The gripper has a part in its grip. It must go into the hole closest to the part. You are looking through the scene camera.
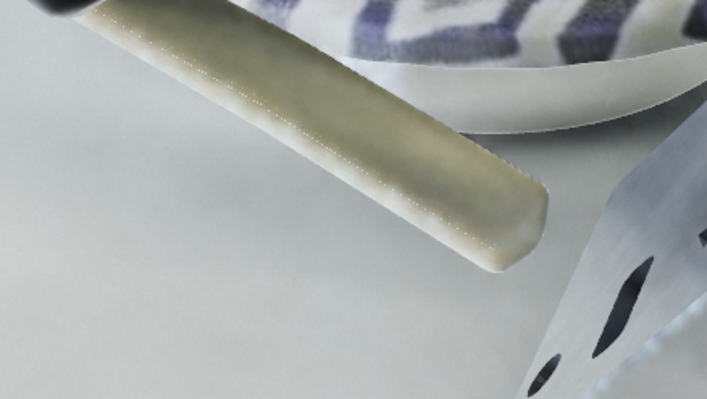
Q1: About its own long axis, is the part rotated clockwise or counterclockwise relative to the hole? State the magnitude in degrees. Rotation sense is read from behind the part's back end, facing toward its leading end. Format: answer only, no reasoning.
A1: 11 deg clockwise
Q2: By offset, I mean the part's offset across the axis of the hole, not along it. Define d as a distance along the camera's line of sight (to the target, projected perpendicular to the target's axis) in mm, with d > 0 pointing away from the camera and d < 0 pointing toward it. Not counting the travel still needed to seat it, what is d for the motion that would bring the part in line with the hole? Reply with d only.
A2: 3
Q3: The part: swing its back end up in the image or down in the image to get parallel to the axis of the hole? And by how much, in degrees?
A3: 6 deg up
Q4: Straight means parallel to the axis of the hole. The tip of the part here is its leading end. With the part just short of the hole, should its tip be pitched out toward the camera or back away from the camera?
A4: Back away from the camera
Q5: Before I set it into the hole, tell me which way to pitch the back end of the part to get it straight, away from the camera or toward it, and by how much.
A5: Toward the camera by 7°
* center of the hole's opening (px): (623, 306)
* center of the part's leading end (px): (540, 240)
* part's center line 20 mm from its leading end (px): (369, 136)
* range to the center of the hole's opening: 20.3 cm
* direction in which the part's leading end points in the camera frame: [0.85, 0.52, 0.13]
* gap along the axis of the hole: 12 mm
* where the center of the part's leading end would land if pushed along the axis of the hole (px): (630, 309)
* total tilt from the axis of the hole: 9 deg
